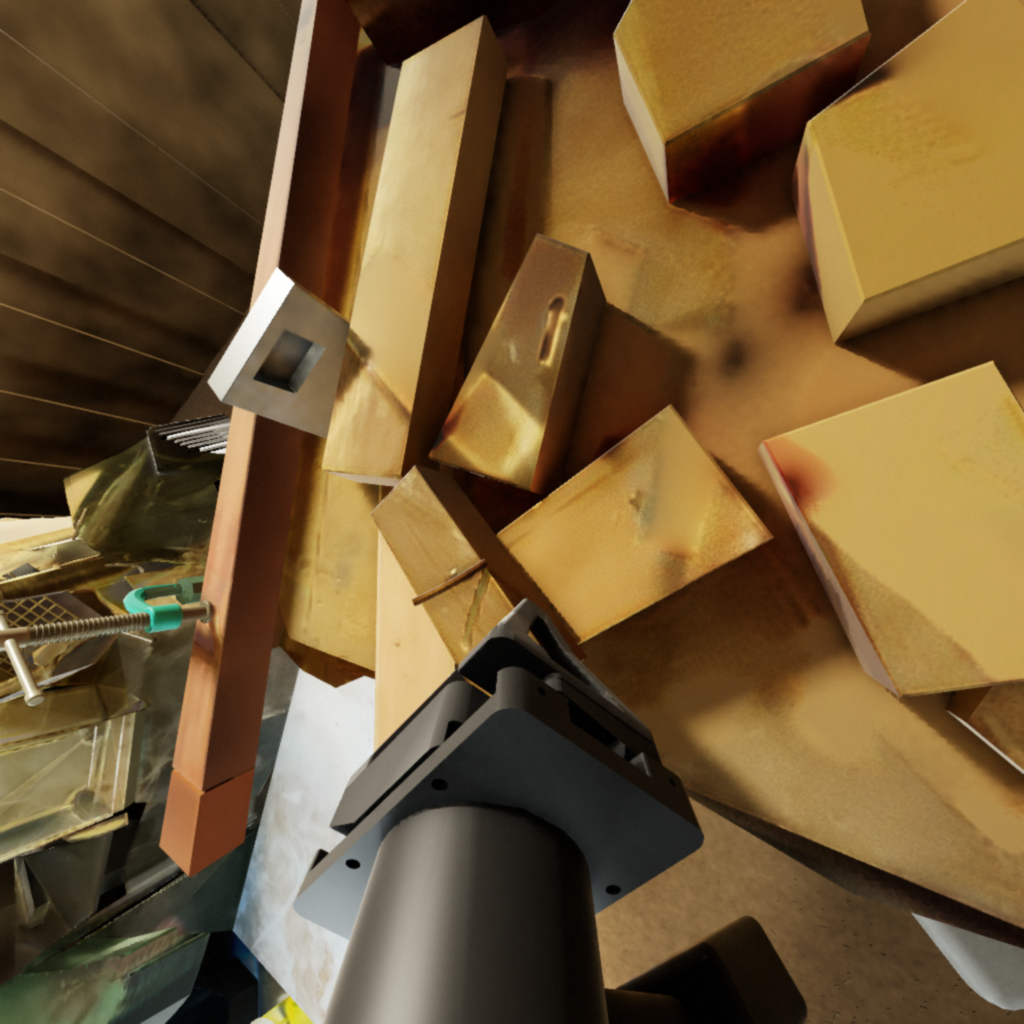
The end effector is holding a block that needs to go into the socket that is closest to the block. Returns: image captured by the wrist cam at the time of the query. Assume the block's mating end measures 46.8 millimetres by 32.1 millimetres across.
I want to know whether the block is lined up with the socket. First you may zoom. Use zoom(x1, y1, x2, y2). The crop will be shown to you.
zoom(220, 230, 670, 680)
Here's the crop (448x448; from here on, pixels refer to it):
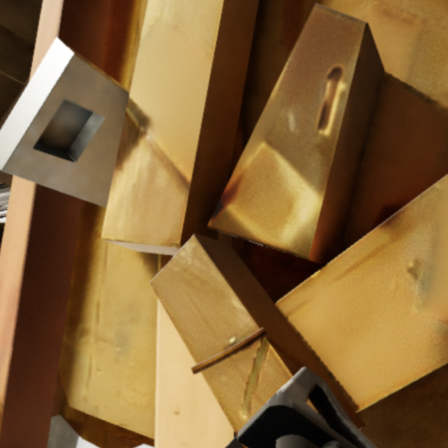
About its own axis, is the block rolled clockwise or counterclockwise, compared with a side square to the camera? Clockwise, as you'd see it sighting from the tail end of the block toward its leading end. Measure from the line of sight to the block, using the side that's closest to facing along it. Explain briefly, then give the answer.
Across its leading end, its midline runs from [167, 285] to [213, 237]
Square to the camera, that would run from [158, 280] to [220, 244]
So it's rolled about 27° counterclockwise
Answer: Counterclockwise
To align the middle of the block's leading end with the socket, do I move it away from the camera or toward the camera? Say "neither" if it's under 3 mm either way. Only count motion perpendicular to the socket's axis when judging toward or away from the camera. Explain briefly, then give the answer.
Leading end at [190, 261], socket at [70, 132]
Gap along the axis ≈ 152.2 mm
Pushed straight in, it lands at [81, 140]
Its miss has a component of 13.0 px away from the camera
Scale that way ≈ 1.26 px/mm
Offset = 13.0 / 1.26 = 10.3 mm
Answer: Toward
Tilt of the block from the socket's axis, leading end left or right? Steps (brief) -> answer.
Leading end at [190, 261]
50 mm back along its center line: [227, 321]
If it were straight, that would be at [237, 315]
The difference has a component of 12.2 px left
At about 1.73 px/mm, that's 12.2 / 1.73 = 7.1 mm
Its tail end leans asin(7.1 / 50) = 8° that way, so its leading end points right
Answer: Right
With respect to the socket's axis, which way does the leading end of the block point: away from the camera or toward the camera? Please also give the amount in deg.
Away, 2°
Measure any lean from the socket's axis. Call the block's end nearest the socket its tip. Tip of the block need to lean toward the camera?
Yes
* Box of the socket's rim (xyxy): [32, 99, 105, 162]
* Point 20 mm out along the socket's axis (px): [82, 146]
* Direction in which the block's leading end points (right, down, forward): [-0.55, -0.72, 0.42]
